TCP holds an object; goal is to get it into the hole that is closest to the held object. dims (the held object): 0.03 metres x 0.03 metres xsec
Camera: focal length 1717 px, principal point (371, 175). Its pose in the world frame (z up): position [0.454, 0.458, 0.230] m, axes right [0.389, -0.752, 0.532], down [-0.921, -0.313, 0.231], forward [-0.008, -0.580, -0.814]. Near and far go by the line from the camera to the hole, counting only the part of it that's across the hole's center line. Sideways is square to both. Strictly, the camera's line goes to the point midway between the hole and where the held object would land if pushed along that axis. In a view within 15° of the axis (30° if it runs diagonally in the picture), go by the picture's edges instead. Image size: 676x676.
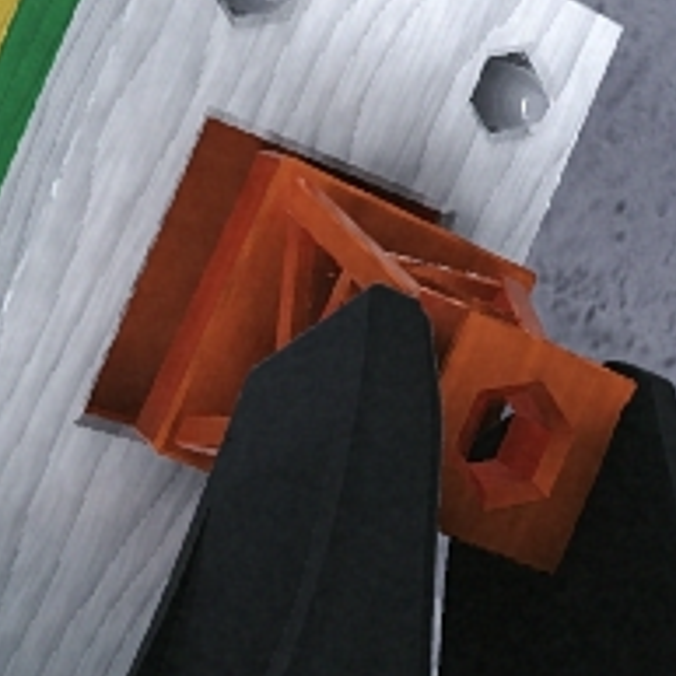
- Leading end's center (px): (324, 343)
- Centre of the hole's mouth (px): (277, 310)
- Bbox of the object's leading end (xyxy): [129, 146, 504, 530]
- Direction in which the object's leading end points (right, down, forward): [-0.39, -0.10, 0.92]
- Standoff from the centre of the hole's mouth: 4.1 mm
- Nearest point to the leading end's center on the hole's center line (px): (297, 323)
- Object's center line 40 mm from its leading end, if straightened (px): (575, 497)
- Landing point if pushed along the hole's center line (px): (304, 331)

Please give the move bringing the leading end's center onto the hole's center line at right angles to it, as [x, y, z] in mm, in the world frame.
[1.1, 4.1, 0.0]

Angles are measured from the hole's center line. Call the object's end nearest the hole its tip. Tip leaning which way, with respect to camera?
Away from the camera.

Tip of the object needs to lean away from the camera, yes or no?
No

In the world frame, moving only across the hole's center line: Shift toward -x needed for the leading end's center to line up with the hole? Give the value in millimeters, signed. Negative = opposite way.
-1.1

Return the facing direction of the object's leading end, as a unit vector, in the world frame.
[-0.06, -0.21, -0.98]

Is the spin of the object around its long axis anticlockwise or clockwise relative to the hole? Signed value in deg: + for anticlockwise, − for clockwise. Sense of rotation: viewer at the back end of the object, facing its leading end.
-3

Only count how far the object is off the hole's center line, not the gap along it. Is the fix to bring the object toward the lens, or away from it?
Toward the lens, 4.2 mm.

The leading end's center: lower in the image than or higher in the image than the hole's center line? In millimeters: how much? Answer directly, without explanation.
Lower, 0.3 mm

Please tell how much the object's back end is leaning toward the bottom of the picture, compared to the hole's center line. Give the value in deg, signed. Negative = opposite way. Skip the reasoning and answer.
-1
